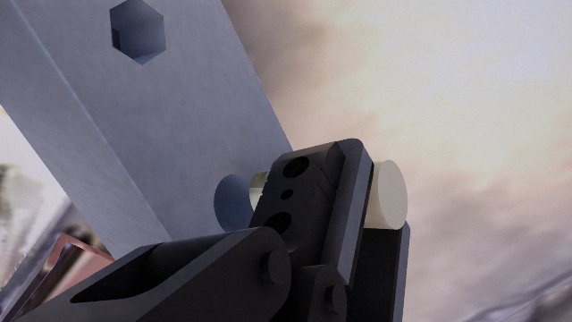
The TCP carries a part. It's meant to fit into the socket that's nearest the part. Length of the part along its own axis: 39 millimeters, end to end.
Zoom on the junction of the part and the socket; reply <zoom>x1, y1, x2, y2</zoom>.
<zoom>190, 72, 440, 322</zoom>
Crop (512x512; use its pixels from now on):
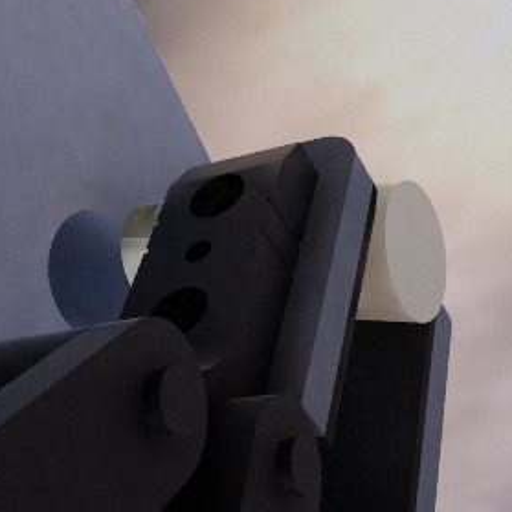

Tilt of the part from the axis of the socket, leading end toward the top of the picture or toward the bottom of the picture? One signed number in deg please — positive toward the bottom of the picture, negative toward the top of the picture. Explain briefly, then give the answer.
Leading end at [154, 256]
30 mm back along its center line: [348, 254]
If it were straight, that would be at [330, 268]
The difference has a component of 16.3 px toward the top of the picture
At about 8.38 px/mm, that's 16.3 / 8.38 = 1.9 mm
Its back end leans asin(1.9 / 30) = 4° that way, so its leading end points toward the bottom of the picture
Answer: 4

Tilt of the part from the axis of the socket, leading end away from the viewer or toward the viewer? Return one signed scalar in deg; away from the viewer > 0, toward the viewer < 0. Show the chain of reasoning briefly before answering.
Leading end at [154, 256]
30 mm back along its center line: [348, 254]
If it were straight, that would be at [330, 268]
The difference has a component of 18.9 px away from the viewer
At about 5.03 px/mm, that's 18.9 / 5.03 = 3.8 mm
Its back end leans asin(3.8 / 30) = 7° that way, so its leading end points toward the viewer
Answer: -7
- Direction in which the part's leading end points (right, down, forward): [-0.80, 0.05, 0.60]
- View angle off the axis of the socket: 41 deg
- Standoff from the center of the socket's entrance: 11.0 mm
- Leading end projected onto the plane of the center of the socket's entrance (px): [102, 253]
